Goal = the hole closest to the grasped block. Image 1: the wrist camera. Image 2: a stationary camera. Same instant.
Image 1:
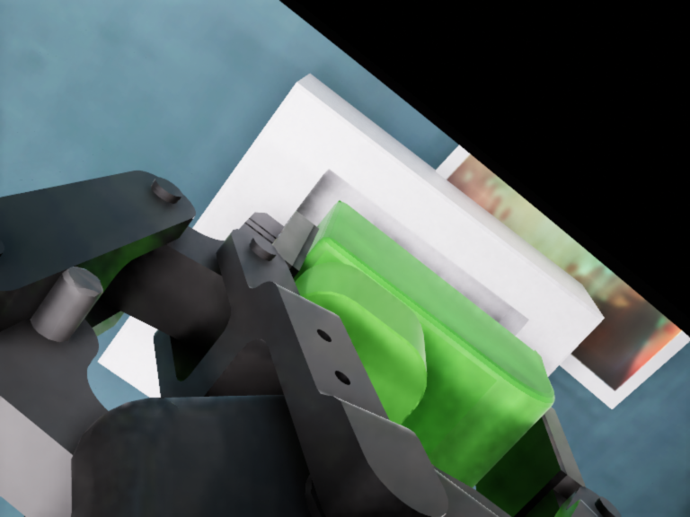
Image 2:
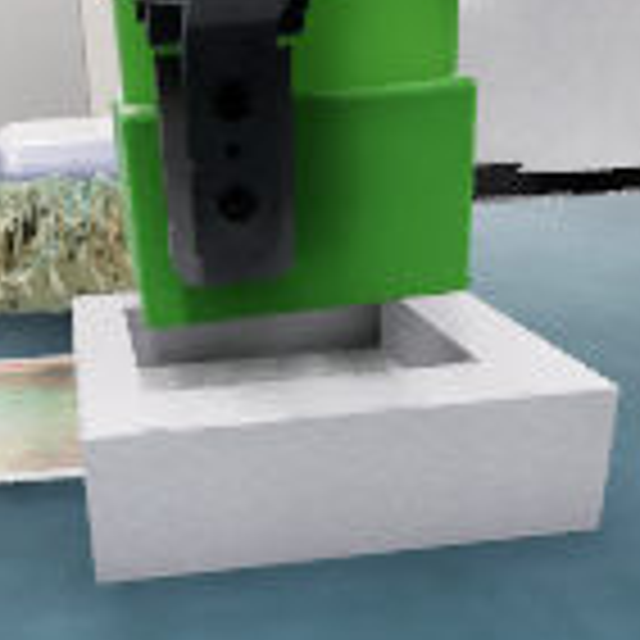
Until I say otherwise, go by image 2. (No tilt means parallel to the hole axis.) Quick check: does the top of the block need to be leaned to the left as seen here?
No.

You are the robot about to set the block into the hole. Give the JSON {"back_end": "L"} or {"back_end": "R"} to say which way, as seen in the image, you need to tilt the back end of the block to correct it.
{"back_end": "R"}

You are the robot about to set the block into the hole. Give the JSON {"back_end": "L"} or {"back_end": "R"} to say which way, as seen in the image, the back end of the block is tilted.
{"back_end": "L"}

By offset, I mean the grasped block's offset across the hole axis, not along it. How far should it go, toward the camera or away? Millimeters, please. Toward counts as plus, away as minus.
+4 mm

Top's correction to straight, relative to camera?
2° away from the camera.

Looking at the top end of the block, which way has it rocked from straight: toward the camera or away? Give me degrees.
Toward the camera, 2°
